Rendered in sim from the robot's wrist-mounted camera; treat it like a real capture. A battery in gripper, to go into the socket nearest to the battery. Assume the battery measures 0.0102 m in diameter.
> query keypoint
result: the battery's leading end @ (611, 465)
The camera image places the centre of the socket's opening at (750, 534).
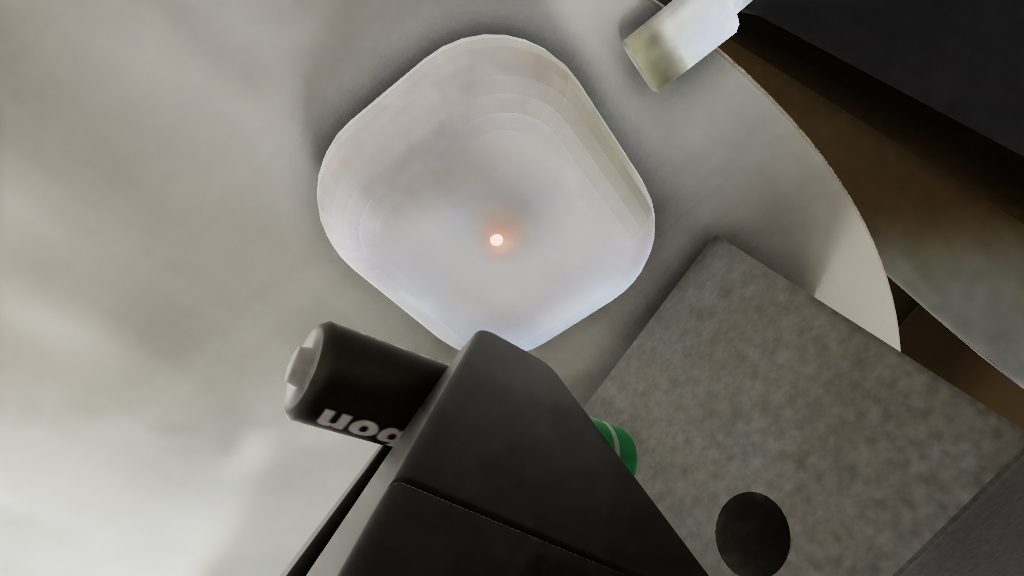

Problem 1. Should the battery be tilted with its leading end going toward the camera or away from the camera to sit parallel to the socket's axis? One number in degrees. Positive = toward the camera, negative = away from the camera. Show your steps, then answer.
Leading end at (611, 465)
30 mm back along its center line: (419, 404)
If it were straight, that would be at (419, 401)
The difference has a component of 0.9 px toward the camera
At about 3.86 px/mm, that's 0.9 / 3.86 = 0.2 mm
Its tail end leans asin(0.2 / 30) = 0° that way
=> 0
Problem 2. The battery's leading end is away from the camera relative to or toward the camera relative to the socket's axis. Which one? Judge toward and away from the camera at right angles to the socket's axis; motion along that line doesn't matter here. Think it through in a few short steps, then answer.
Leading end at (611, 465), socket at (750, 534)
Gap along the axis ≈ 31.8 mm
Pushed straight in, it lands at (750, 511)
Its miss has a component of 5.0 px away from the camera
Scale that way ≈ 5.8 px/mm
Offset = 5.0 / 5.8 = 0.9 mm
=> away
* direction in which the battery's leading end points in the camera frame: [0.79, 0.37, 0.49]
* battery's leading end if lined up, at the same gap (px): (609, 491)
